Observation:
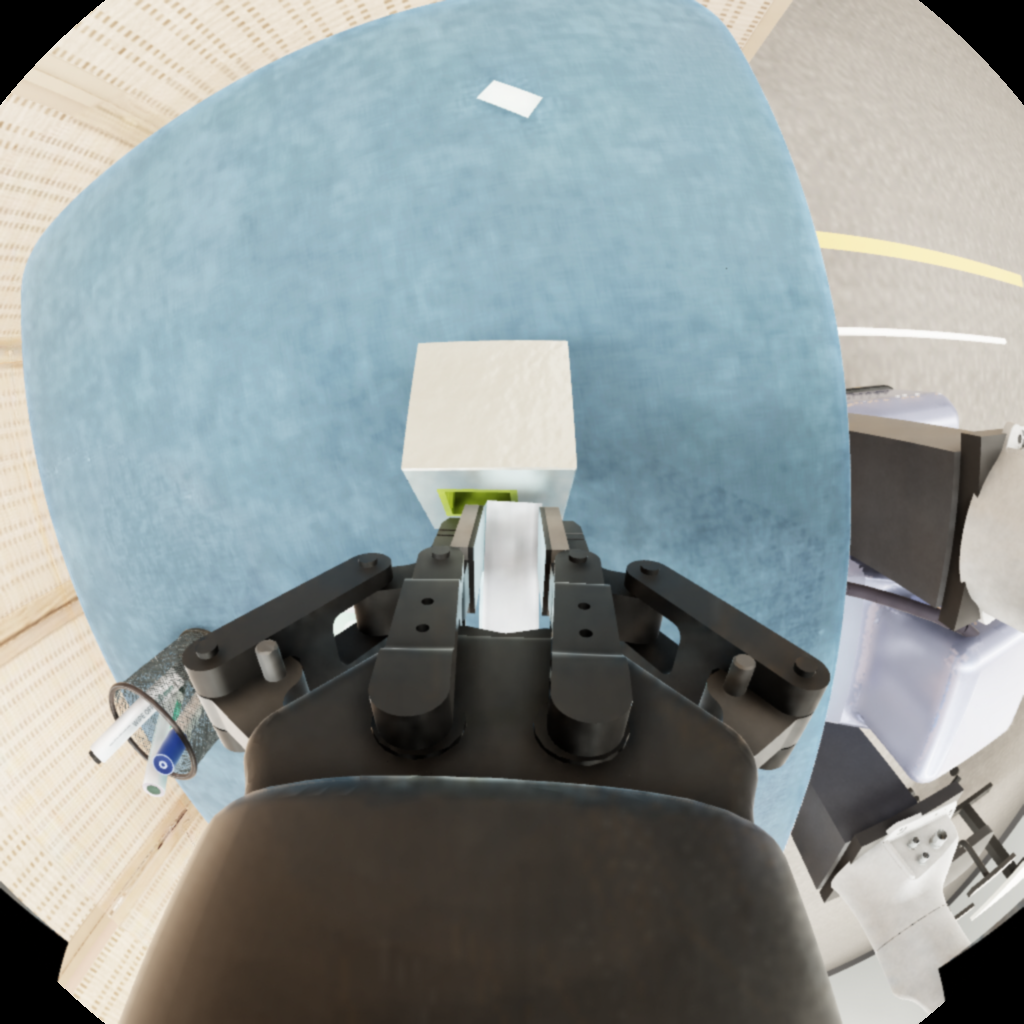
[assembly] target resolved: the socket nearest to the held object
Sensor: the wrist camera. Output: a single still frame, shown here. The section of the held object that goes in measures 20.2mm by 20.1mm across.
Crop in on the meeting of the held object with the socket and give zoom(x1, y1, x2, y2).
zoom(420, 450, 630, 660)
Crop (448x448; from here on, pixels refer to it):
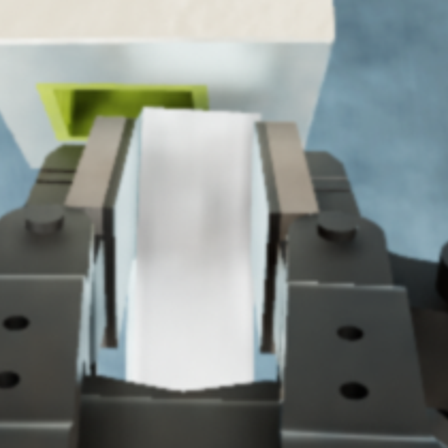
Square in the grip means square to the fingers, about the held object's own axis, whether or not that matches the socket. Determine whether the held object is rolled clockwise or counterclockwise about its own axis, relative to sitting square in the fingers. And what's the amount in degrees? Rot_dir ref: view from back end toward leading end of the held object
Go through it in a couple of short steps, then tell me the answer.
Across its leading end, its midline runs from [137, 119] to [249, 126]
Square in the fingers, that would run from [137, 123] to [250, 123]
So it's rolled about 9° clockwise
=> 9 degrees clockwise
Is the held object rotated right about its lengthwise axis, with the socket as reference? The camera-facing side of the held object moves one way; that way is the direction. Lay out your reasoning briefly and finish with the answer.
Across its leading end, its midline runs from [137, 119] to [249, 126]
Matched to the socket, that would run from [137, 123] to [250, 122]
So it's rolled about 9° right
=> Yes
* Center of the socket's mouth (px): [127, 115]
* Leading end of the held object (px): [193, 123]
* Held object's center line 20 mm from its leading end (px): [193, 235]
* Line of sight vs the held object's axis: 69 degrees
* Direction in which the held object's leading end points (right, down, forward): [0.00, -0.94, 0.35]
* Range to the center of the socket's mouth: 17.0 cm
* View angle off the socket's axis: 69 degrees
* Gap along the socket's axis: 2.2 mm
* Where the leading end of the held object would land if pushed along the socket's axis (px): [193, 111]
